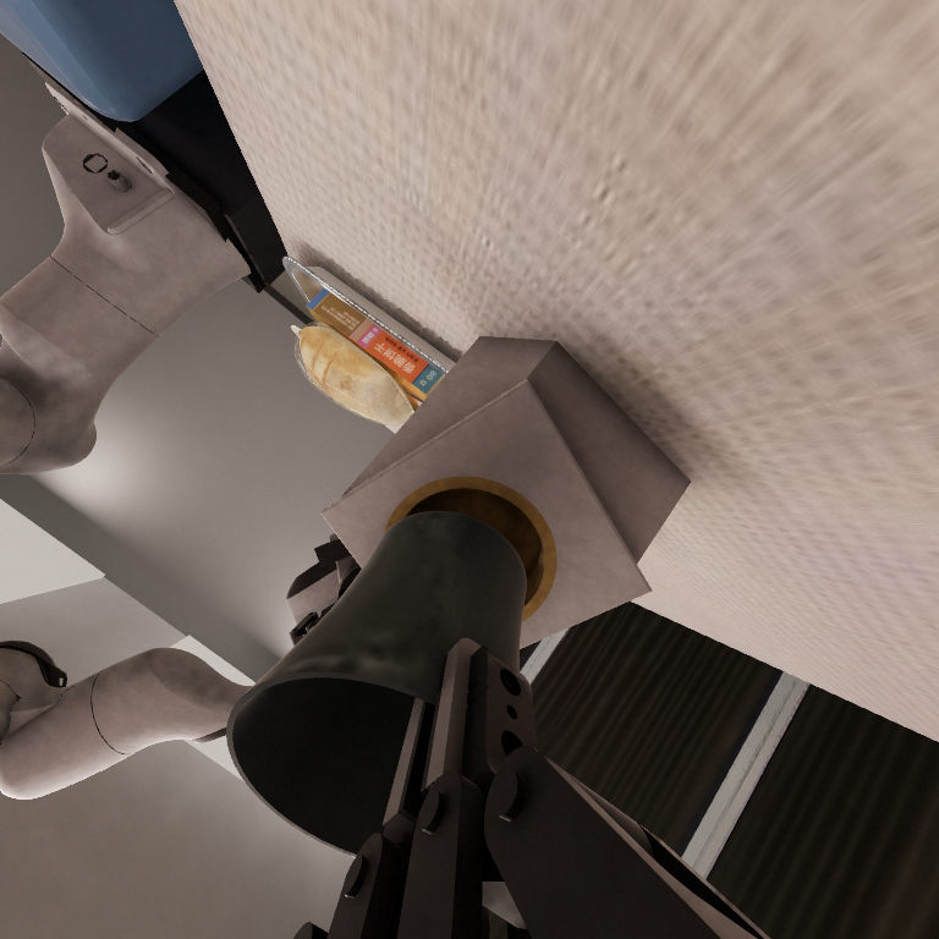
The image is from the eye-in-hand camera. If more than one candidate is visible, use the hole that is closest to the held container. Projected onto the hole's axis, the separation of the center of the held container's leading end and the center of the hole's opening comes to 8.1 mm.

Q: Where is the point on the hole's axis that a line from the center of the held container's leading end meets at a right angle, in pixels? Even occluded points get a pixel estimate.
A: (465,568)

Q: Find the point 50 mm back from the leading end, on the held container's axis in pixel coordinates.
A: (422,657)

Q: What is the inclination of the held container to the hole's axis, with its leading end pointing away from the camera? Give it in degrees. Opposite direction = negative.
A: -8

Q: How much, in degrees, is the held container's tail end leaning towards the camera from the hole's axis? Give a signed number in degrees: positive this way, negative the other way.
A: -8

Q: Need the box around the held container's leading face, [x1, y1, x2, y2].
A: [375, 509, 525, 635]

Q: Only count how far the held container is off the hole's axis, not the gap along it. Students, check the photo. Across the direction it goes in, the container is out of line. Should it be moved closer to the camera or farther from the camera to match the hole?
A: Closer

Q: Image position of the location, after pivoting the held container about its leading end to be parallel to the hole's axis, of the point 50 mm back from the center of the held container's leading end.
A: (427,645)

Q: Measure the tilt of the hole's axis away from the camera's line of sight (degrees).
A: 30°

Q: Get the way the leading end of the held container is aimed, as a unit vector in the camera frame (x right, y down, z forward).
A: [0.16, -0.38, 0.91]

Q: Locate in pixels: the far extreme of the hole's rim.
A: (449,622)

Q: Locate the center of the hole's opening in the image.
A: (467,560)

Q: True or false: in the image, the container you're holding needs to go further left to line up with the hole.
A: False

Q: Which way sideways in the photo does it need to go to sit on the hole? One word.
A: right

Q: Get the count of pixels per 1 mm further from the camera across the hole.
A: 1.7

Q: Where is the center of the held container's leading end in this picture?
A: (448,577)
